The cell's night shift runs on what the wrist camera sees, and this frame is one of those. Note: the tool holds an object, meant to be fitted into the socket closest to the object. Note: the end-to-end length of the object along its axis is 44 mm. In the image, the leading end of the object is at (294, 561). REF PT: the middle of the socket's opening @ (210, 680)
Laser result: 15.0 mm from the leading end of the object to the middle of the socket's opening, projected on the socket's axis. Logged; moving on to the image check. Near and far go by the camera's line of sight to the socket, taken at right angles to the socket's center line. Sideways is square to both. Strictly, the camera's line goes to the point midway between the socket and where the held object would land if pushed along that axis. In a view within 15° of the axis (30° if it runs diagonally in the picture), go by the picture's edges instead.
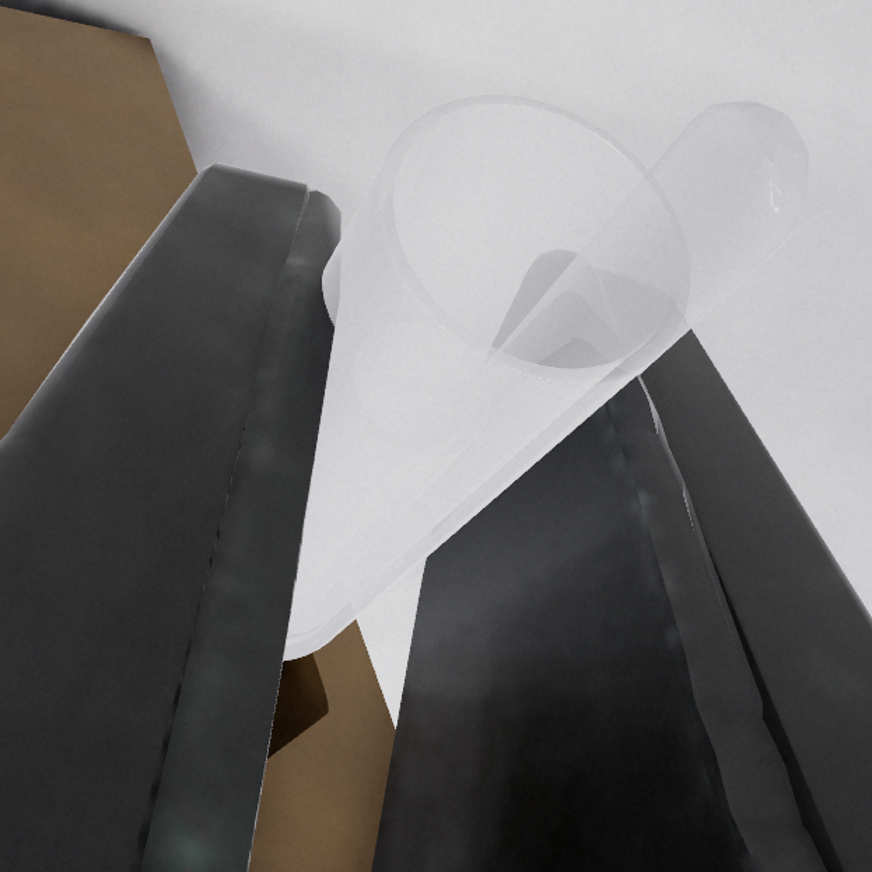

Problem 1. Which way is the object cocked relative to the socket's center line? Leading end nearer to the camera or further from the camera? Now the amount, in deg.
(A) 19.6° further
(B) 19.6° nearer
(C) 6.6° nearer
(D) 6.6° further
A

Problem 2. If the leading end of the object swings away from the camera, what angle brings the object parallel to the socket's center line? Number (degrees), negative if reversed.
-19.6

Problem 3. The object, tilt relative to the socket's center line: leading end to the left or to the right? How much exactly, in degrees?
right, 1.2°
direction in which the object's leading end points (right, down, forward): [-0.26, 0.47, 0.85]
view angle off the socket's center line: 36.1°
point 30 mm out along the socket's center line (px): (447, 446)
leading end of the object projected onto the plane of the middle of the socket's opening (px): (192, 665)
